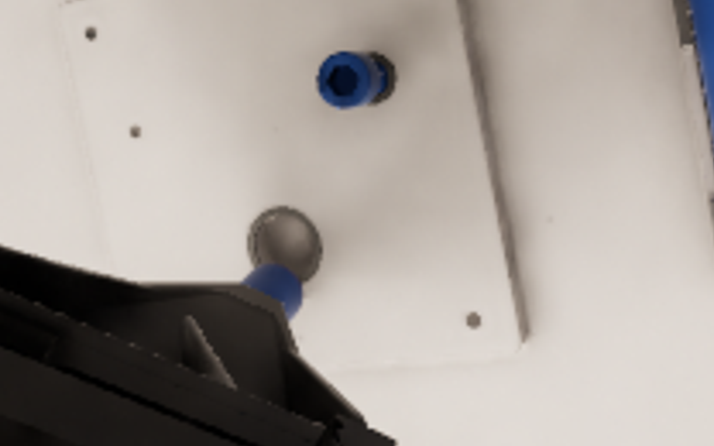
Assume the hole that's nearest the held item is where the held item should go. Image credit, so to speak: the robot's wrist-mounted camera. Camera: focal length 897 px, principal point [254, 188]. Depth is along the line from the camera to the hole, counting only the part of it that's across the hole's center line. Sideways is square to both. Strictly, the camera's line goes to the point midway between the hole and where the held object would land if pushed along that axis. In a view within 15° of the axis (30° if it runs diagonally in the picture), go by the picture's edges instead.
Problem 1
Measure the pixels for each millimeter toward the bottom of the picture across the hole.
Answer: 3.9

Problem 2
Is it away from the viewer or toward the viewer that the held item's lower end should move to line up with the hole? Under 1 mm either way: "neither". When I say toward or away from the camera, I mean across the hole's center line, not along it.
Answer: toward

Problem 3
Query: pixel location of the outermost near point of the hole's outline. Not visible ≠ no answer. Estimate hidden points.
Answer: [310, 233]

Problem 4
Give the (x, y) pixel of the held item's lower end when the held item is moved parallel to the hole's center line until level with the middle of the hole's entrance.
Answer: [283, 287]

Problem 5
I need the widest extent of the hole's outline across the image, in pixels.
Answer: 67 px

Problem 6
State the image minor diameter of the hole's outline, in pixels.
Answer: 59 px

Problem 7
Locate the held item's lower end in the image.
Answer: [274, 292]

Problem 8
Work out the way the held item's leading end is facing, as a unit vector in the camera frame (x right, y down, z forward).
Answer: [0.32, -0.21, 0.92]

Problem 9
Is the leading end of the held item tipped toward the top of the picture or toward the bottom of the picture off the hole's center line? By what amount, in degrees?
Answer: Can't tell exactly from this view: somewhere between 11 degrees up and 18 degrees down. A closer look or another angle would help.

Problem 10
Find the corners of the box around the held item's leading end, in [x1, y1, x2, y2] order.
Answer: [244, 262, 303, 321]

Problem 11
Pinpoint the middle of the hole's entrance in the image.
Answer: [283, 247]

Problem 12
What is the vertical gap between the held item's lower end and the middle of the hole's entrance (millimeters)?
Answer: 6 mm

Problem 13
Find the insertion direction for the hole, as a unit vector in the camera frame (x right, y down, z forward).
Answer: [0.43, -0.14, 0.89]

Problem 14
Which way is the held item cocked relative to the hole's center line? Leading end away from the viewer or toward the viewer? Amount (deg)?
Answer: Can't tell exactly from this view: probably between 5 degrees toward and 24 degrees away. I'd look again from closer, or from another side.
